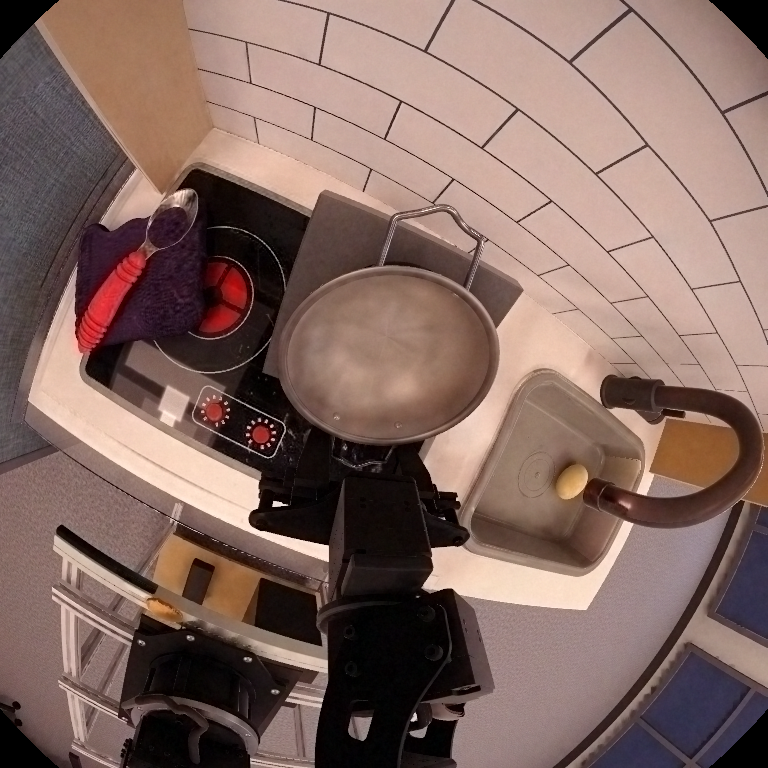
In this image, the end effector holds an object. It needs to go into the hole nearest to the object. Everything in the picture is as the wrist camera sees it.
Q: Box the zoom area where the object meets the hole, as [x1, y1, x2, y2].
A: [240, 160, 490, 410]
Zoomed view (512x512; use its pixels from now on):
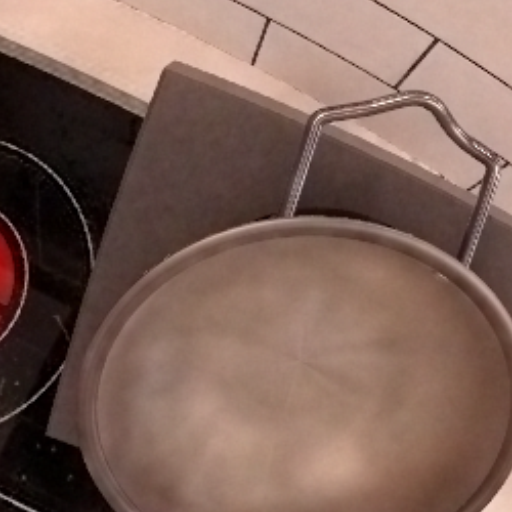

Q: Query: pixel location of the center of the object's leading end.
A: [300, 359]

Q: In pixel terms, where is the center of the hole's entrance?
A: [317, 339]

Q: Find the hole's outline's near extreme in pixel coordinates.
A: [325, 207]

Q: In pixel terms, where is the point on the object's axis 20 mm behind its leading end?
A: [304, 407]

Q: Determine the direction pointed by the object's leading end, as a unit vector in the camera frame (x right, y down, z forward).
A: [-0.04, -0.65, 0.76]

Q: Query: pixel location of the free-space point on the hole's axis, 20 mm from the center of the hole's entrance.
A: [316, 379]

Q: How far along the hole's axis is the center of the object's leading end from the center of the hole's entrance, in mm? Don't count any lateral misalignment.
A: 20 mm

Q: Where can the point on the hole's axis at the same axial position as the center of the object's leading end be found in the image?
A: [316, 379]

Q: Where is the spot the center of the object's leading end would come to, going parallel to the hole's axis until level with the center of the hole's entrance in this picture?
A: [303, 320]

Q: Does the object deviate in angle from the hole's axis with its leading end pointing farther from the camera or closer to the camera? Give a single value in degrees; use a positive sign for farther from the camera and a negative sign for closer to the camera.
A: -0.6

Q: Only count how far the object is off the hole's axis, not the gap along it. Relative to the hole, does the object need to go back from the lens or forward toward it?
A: Back from the lens, 6 mm.

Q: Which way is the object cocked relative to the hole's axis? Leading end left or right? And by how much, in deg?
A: 4.9 degrees left
